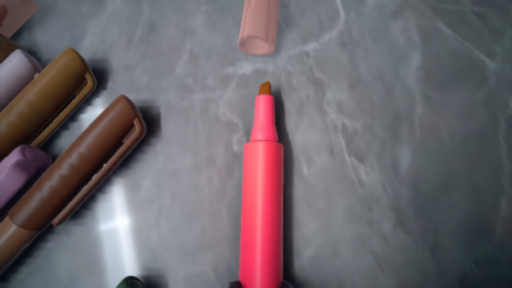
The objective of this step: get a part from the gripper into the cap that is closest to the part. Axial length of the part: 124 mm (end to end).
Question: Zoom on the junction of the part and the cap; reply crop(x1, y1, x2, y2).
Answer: crop(210, 10, 350, 150)
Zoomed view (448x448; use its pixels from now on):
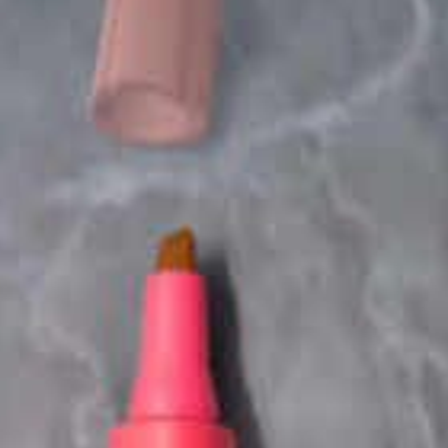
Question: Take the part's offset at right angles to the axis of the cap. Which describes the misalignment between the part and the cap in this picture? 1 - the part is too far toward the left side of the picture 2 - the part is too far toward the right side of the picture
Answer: 2
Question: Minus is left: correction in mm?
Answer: -6.4 mm
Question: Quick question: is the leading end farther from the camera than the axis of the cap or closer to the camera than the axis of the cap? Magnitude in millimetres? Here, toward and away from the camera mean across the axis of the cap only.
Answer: closer, 0.4 mm
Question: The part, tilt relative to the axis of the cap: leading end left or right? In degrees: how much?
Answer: left, 5.5 deg
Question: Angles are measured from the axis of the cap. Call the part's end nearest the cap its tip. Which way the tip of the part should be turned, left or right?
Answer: It should be turned to the right.
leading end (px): [180, 226]
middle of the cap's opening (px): [144, 116]
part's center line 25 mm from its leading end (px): [176, 419]
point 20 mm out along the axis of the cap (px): [124, 258]
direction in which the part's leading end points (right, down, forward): [0.03, -0.98, 0.19]
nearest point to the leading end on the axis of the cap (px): [130, 221]
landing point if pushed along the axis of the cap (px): [193, 121]
